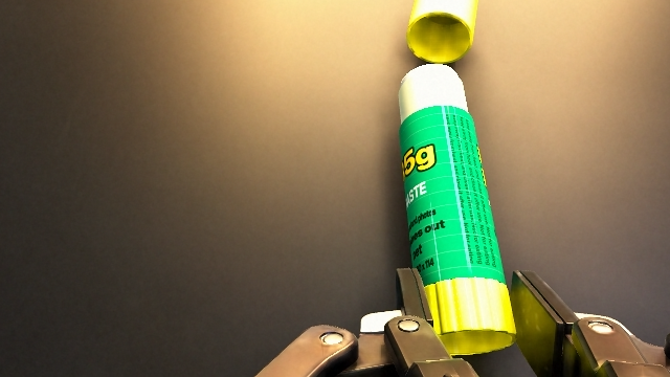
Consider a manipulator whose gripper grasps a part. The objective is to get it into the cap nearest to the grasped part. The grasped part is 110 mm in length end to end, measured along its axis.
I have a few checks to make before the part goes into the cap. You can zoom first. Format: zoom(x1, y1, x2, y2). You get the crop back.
zoom(310, 0, 650, 340)
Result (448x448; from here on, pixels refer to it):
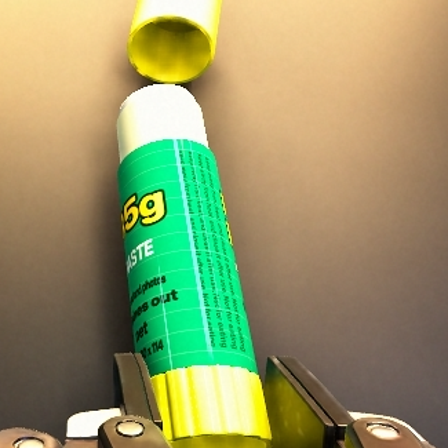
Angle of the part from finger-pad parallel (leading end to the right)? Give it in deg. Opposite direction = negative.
-2
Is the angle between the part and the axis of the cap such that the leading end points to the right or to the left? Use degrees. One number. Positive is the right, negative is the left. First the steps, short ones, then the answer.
Leading end at (157, 110)
50 mm back along its center line: (176, 240)
If it were straight, that would be at (132, 235)
The difference has a component of 44.4 px to the right
At about 3.55 px/mm, that's 44.4 / 3.55 = 12.5 mm
Its rear end leans asin(12.5 / 50) = 14° that way, so its leading end points to the left
Answer: -14
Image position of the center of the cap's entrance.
(169, 51)
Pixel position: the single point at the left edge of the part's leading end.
(118, 111)
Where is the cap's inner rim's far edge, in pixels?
(164, 81)
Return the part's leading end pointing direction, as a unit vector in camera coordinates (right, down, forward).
[-0.01, -0.85, 0.53]
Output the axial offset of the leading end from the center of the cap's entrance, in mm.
29.4 mm
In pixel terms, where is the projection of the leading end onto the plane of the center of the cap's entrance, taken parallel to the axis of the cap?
(169, 49)
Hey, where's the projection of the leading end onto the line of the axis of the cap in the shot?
(157, 112)
